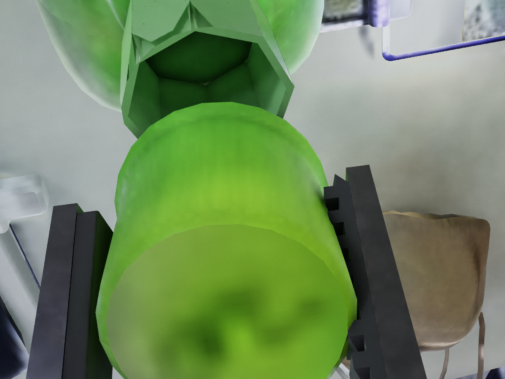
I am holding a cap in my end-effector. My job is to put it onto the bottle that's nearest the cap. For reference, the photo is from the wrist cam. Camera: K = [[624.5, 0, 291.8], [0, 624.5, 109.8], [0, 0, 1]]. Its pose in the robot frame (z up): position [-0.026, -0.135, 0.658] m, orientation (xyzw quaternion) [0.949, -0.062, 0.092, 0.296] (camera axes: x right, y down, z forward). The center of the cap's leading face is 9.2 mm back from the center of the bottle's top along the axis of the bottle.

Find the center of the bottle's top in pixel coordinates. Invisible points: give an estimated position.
(208, 102)
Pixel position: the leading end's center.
(224, 199)
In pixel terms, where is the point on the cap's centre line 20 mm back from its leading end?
(218, 261)
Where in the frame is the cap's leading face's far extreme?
(237, 288)
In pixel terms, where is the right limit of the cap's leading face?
(328, 183)
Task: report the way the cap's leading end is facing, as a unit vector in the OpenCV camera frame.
[-0.06, -0.32, 0.95]
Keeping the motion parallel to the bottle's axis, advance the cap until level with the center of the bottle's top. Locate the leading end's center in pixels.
(218, 166)
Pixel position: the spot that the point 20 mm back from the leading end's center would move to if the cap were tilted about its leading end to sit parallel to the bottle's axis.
(240, 287)
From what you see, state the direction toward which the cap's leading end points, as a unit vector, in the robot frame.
[0.13, -0.28, -0.95]
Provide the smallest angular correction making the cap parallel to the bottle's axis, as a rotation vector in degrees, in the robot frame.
[16, 7, 0]
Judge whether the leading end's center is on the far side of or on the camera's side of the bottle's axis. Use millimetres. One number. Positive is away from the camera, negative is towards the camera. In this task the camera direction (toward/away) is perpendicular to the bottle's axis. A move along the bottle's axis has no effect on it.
+15
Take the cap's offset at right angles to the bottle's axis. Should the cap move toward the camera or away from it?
toward
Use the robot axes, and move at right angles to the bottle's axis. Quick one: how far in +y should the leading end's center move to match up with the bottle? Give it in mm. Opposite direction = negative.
+15
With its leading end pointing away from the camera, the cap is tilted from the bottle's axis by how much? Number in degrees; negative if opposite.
+16
